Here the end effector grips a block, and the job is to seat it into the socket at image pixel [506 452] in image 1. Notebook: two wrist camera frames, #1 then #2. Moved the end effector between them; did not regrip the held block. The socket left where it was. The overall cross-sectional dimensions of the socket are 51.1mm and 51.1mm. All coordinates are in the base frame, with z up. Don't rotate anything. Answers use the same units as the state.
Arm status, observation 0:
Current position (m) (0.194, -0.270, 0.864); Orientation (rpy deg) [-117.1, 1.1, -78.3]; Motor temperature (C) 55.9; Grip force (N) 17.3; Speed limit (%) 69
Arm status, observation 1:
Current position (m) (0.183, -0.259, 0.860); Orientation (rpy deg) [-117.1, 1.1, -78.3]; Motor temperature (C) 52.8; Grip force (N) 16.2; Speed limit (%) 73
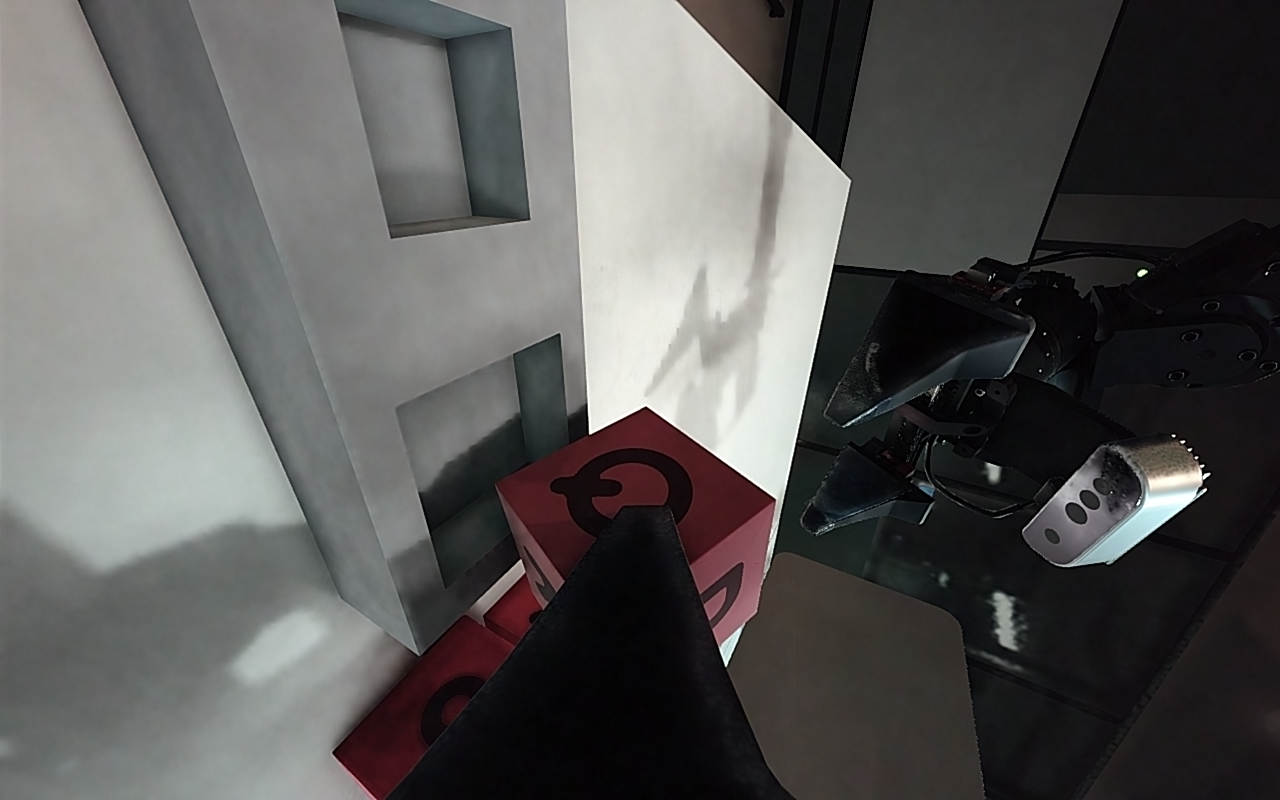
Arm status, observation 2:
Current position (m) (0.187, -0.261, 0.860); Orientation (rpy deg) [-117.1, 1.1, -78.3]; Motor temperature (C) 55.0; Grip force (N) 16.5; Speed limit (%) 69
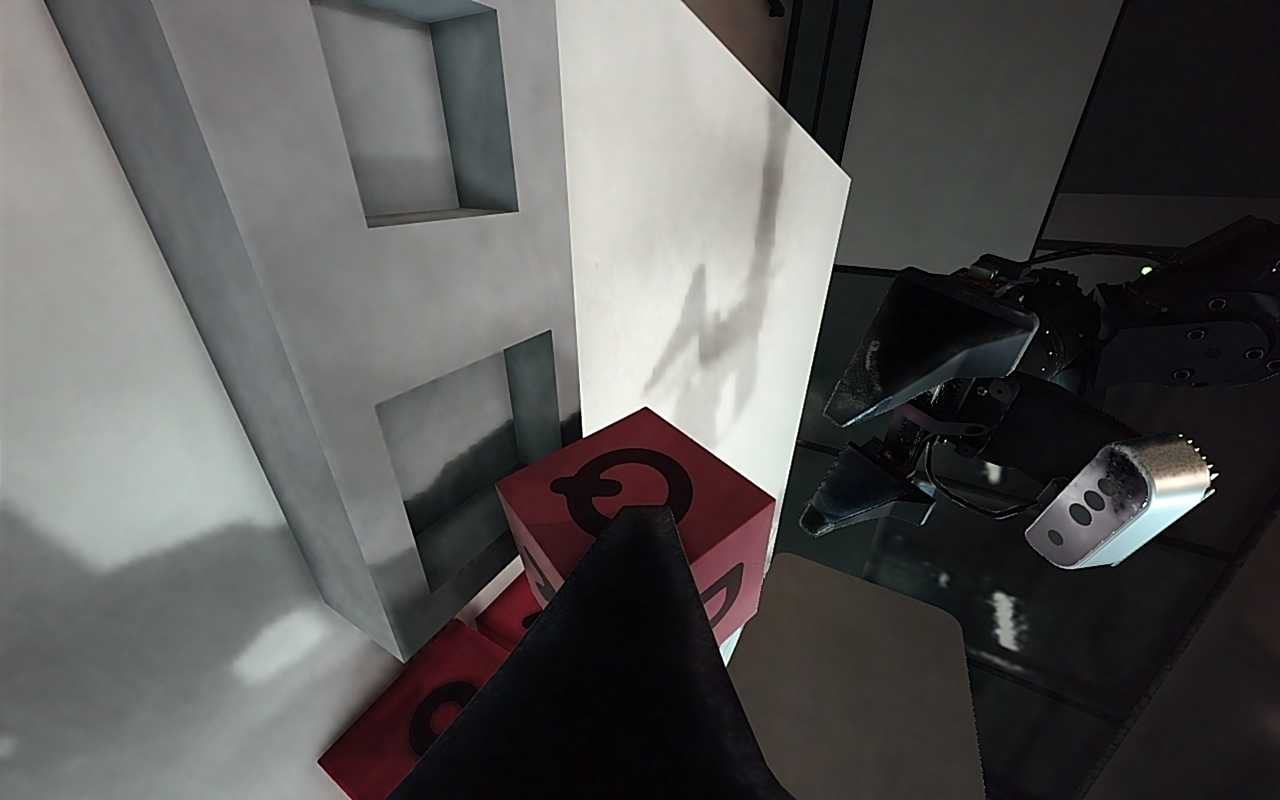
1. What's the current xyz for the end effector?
(0.187, -0.261, 0.860)
